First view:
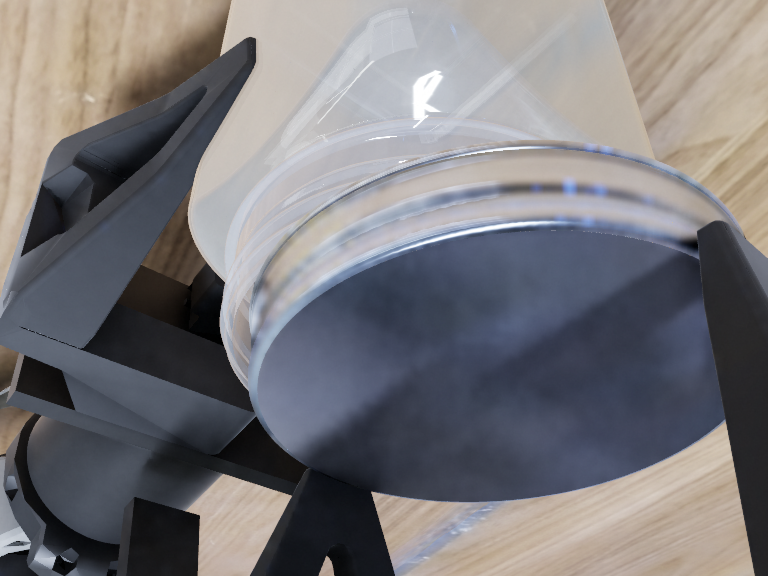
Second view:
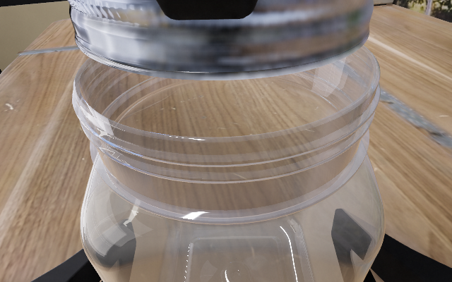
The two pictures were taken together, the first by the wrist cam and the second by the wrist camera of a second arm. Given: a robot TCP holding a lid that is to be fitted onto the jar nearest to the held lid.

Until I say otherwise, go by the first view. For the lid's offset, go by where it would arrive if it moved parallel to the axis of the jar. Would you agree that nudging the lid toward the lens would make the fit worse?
Yes
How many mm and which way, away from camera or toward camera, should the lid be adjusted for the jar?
12.8 mm away from the camera.
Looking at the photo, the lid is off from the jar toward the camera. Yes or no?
Yes
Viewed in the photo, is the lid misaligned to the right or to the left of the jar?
Right
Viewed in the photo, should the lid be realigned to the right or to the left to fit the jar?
Left
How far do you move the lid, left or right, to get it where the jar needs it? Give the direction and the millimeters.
12.7 mm left
